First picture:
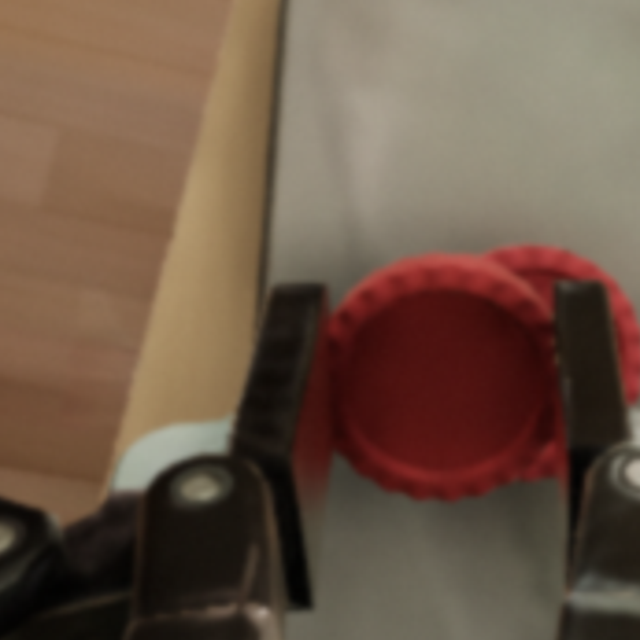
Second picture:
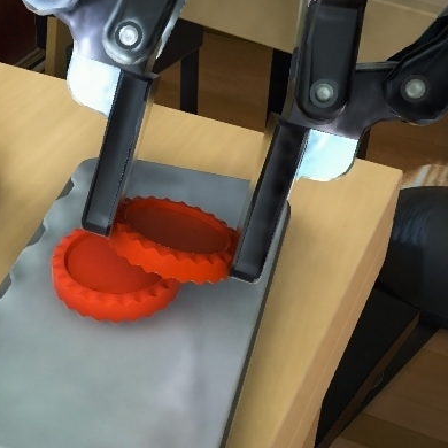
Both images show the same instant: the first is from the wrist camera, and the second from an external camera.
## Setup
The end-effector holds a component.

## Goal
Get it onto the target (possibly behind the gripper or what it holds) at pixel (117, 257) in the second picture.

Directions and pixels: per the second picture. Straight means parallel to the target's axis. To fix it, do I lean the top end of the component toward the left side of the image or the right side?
Left side
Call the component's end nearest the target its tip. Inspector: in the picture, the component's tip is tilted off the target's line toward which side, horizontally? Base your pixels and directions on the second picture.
Left
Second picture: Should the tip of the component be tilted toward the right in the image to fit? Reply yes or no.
yes
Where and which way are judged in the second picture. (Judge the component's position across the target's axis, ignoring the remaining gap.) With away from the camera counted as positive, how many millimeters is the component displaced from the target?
-3 mm
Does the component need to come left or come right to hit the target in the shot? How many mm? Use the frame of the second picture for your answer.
Left, 13 mm
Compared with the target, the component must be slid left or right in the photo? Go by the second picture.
Left
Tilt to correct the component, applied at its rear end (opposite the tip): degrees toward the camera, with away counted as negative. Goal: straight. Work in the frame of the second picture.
13°
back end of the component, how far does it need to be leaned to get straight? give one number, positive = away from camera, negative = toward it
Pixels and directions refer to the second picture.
-13°
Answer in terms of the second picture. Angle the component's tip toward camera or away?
away
